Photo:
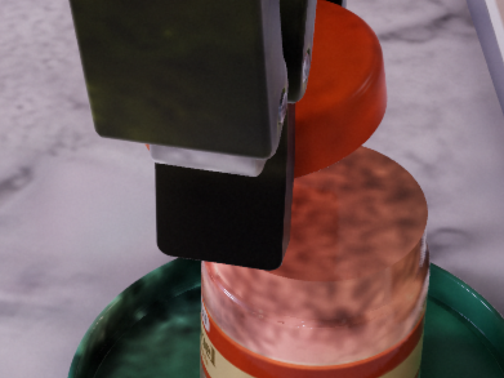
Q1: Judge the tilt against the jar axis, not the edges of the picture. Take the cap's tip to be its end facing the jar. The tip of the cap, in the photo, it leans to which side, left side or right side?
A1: right
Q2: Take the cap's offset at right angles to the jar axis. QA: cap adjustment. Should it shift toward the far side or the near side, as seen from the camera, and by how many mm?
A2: Far side, 4.8 mm
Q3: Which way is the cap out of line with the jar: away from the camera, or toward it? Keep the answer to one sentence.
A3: It is out of line toward the camera.
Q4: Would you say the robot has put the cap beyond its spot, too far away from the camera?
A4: No
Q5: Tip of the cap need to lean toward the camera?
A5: No
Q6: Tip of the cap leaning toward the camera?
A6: Yes
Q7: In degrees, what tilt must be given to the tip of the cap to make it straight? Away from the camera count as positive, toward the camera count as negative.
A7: +2°
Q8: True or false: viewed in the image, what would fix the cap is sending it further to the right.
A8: True
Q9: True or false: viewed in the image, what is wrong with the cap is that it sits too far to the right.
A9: False
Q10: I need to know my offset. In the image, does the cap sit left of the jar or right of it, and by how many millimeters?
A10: Left of it, 10.2 mm
